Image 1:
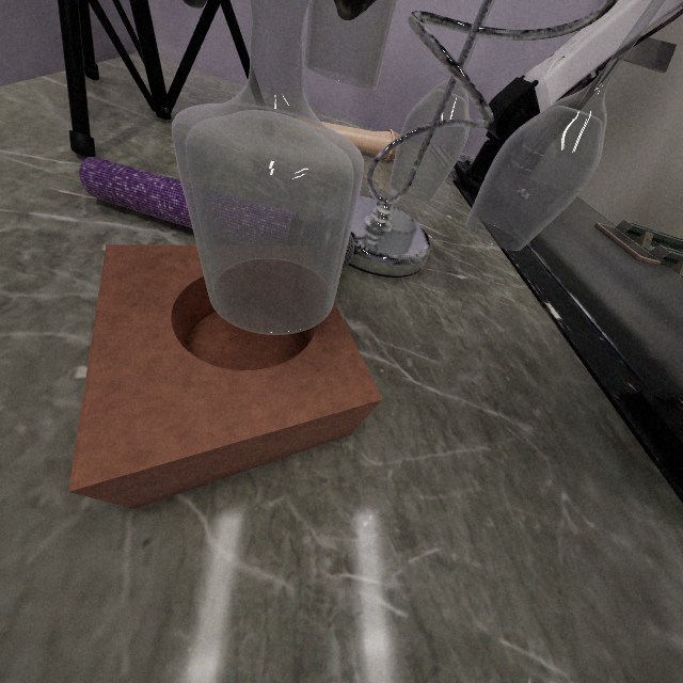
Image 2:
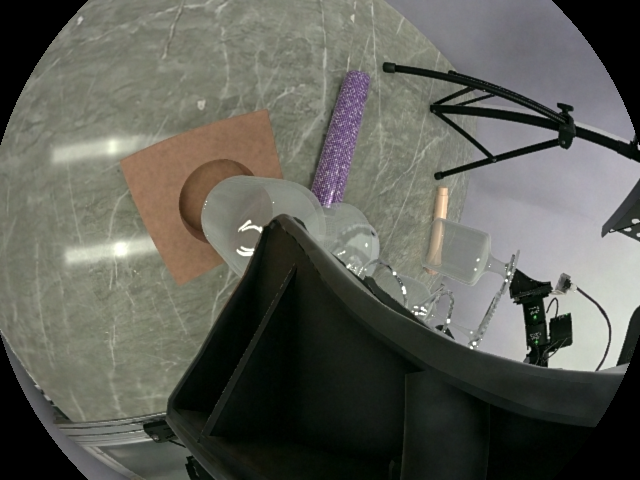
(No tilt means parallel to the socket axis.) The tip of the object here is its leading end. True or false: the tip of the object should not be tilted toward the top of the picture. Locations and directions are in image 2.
False
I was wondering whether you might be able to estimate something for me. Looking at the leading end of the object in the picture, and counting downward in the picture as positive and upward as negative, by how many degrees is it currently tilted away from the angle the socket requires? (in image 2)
+3°
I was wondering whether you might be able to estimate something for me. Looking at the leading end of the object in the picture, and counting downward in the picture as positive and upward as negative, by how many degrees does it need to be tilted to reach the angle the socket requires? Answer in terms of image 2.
-3°
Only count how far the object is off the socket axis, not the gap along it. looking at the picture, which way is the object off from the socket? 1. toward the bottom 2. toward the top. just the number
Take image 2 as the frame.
1
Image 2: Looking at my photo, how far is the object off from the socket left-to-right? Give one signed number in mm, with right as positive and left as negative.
+13.4 mm
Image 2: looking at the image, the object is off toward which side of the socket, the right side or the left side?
the right side
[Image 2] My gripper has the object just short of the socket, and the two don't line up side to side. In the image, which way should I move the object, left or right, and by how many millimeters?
Left, 13.4 mm
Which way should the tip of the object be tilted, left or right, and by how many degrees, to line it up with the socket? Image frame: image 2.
Right, 4 degrees
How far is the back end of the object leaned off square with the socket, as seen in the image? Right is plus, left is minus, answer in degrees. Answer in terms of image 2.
4°
